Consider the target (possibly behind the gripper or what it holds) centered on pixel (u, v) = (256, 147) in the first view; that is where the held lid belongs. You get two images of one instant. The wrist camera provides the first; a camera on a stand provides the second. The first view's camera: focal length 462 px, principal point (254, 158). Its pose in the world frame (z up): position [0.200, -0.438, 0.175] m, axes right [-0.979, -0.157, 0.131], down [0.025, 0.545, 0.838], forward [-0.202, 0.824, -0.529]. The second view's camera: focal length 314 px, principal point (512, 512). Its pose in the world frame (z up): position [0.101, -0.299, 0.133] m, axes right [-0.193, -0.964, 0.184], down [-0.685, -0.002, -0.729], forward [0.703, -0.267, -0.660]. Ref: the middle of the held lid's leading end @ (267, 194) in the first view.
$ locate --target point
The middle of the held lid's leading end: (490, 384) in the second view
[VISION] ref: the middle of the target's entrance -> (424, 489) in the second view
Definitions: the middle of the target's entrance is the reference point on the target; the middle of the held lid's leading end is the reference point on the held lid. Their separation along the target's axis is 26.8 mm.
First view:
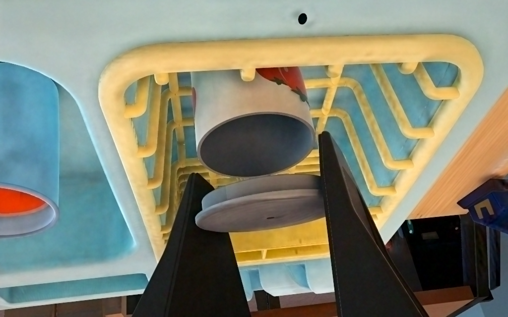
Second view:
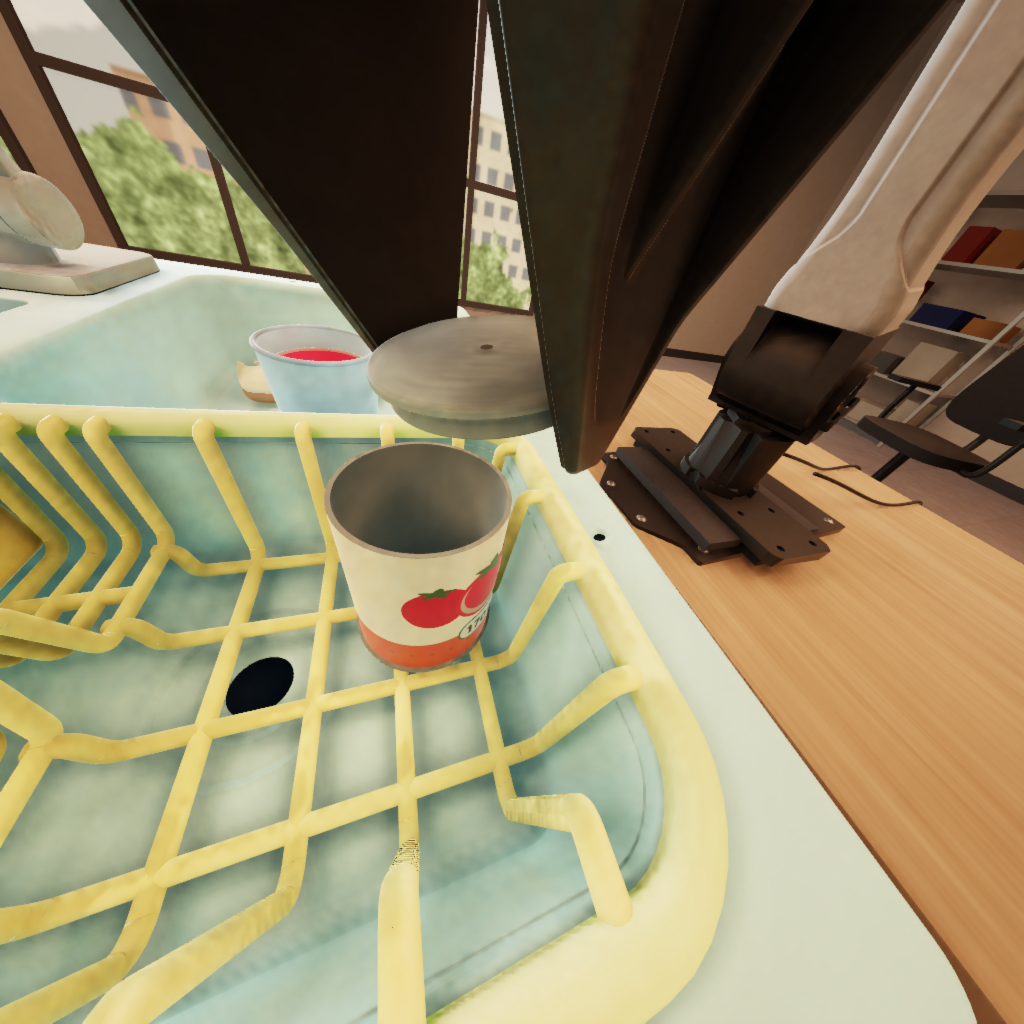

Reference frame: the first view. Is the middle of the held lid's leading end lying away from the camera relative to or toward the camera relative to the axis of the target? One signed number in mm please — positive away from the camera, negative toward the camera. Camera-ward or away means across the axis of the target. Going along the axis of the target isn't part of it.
-13.6

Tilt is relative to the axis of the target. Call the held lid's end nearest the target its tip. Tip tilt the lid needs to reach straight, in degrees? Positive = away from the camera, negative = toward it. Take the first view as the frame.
+13°

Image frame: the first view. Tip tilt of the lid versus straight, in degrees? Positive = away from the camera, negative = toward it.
-13°

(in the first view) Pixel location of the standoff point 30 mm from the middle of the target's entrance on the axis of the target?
(268, 221)

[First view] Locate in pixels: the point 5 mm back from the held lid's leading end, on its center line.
(269, 209)

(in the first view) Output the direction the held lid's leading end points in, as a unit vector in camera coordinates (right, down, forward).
[-0.13, -0.94, 0.33]

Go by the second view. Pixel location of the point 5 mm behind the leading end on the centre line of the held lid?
(488, 360)

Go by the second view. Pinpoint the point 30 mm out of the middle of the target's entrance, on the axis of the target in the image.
(425, 365)

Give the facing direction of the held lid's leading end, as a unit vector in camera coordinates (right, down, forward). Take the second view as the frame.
[0.03, 0.69, 0.73]

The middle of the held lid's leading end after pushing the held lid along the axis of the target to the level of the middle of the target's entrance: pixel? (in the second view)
(476, 484)

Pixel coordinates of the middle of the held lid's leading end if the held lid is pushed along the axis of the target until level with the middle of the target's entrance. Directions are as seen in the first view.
(255, 126)
